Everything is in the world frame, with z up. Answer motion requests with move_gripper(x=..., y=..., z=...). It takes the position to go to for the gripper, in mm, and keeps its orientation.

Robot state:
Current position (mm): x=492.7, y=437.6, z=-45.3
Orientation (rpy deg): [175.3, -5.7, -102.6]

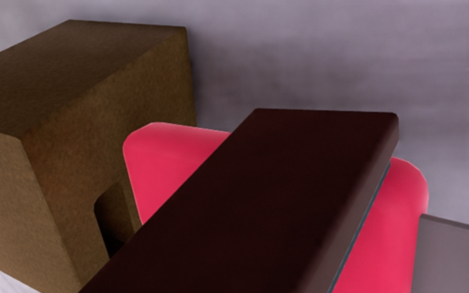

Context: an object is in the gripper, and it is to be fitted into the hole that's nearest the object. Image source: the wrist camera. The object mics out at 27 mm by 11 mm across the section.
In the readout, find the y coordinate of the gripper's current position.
437.6 mm
